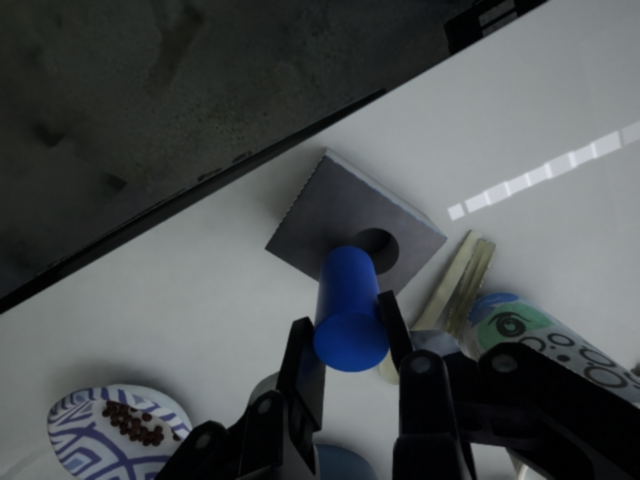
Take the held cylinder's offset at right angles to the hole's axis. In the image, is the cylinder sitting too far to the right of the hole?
No

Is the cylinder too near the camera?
No

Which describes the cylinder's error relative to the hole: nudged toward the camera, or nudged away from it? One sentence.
It's nudged away from the camera.

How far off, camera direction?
3.6 mm too far from the camera.
